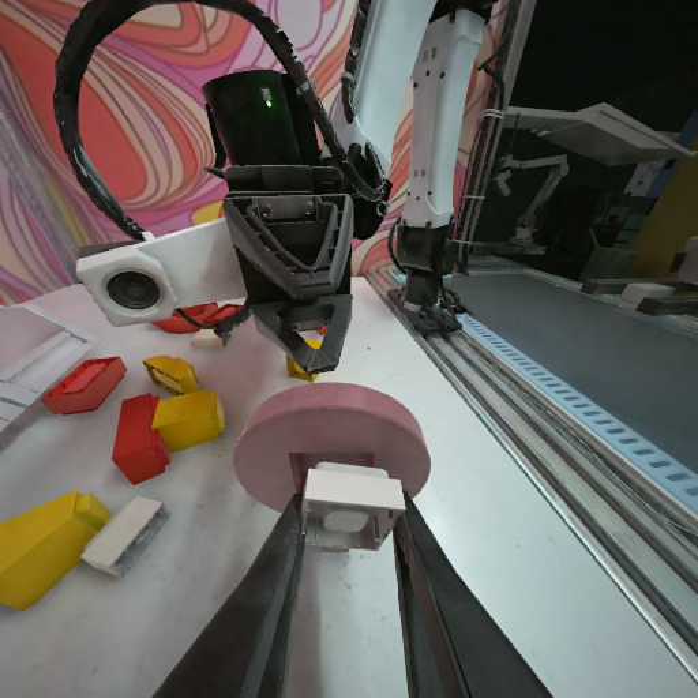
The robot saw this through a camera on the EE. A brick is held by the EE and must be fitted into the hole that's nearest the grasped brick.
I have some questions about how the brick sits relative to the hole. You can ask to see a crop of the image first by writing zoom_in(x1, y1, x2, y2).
zoom_in(250, 350, 480, 580)
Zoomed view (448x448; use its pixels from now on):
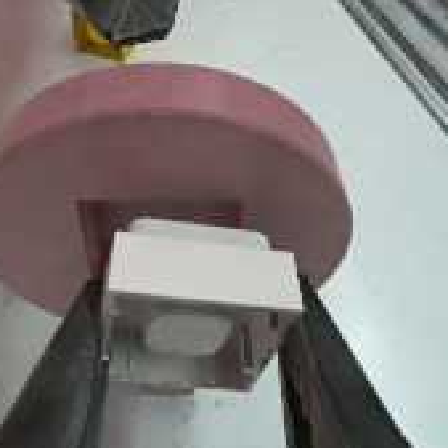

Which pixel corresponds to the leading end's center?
(187, 264)

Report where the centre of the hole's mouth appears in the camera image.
(161, 248)

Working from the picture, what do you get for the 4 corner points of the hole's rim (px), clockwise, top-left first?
(75, 199), (242, 200), (233, 288), (92, 287)

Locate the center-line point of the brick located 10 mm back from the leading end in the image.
(187, 320)

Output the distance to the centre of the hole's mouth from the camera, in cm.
11.3 cm

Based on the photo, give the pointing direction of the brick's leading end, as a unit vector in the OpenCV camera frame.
[-0.01, -0.52, 0.86]

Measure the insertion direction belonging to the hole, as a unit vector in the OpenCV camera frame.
[0.00, -0.53, 0.85]

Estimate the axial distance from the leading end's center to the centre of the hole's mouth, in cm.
0.6

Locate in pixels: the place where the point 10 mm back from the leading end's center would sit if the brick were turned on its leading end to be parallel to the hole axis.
(186, 320)

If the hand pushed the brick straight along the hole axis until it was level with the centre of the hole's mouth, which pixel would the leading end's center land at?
(187, 236)

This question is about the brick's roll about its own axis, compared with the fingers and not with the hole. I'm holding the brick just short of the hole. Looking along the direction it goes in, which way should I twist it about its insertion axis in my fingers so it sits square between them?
Counterclockwise

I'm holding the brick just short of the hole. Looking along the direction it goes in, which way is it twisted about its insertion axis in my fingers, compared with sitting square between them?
Clockwise

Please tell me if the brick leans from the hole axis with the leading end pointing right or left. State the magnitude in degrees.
0°

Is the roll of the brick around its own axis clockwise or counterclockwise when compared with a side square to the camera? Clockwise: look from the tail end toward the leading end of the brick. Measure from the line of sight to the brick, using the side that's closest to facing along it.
Clockwise

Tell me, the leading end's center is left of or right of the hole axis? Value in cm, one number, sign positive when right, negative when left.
0.6

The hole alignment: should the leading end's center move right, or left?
Left

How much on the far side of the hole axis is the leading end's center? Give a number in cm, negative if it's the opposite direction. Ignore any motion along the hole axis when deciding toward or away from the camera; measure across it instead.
-0.5

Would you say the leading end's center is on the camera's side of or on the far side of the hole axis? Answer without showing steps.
Camera's side

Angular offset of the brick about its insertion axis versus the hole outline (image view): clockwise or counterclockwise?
clockwise
